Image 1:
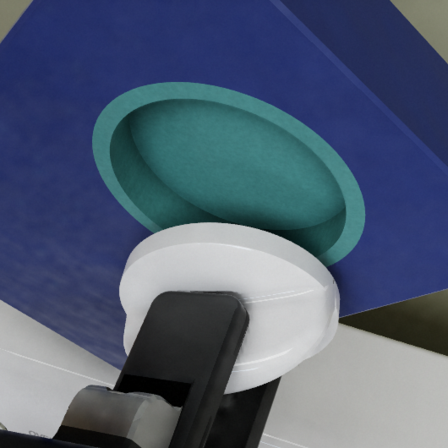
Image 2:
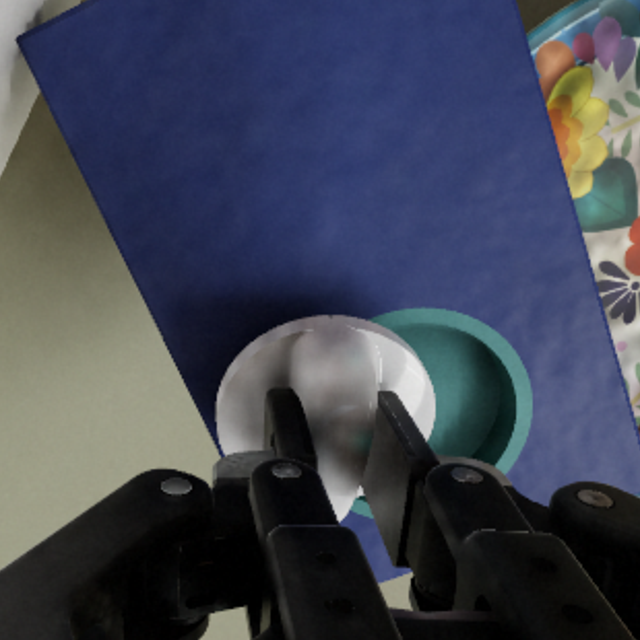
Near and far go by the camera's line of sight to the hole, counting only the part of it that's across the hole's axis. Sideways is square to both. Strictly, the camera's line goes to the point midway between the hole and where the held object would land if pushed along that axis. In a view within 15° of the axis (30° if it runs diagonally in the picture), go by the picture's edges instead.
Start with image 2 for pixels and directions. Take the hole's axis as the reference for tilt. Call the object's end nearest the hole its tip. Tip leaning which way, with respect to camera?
Toward the camera.
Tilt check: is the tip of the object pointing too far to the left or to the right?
right
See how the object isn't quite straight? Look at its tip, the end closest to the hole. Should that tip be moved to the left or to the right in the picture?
Left
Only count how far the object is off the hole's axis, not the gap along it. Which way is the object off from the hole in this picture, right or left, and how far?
Left, 18.1 mm
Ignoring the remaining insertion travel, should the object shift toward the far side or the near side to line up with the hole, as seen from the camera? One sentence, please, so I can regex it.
It should shift toward the far side.
